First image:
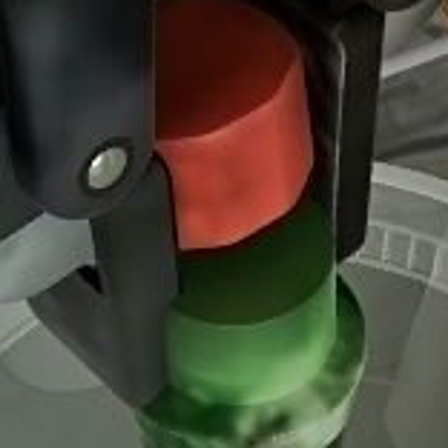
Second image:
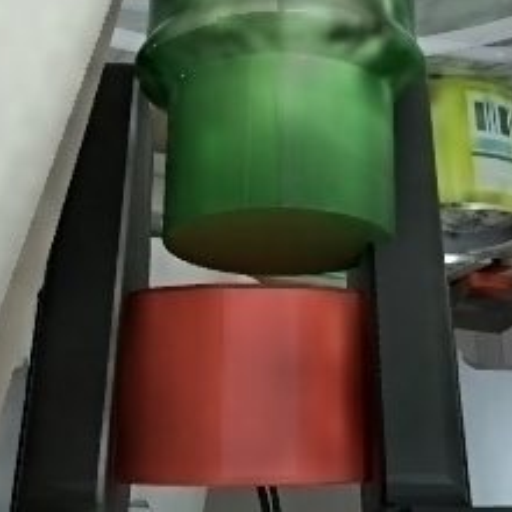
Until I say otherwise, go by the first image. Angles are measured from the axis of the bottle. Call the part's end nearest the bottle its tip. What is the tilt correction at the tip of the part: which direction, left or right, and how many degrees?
Left, 5.2°

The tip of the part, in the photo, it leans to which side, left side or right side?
right

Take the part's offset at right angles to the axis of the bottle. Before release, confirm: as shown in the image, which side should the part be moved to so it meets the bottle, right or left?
Right

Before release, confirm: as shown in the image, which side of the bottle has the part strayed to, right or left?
Left

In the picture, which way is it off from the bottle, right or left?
left

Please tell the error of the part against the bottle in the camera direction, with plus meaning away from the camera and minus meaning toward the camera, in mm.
+8 mm

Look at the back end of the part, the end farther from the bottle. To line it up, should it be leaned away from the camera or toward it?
Toward it

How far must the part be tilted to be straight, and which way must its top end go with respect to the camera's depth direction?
5.9 degrees, top end toward the camera
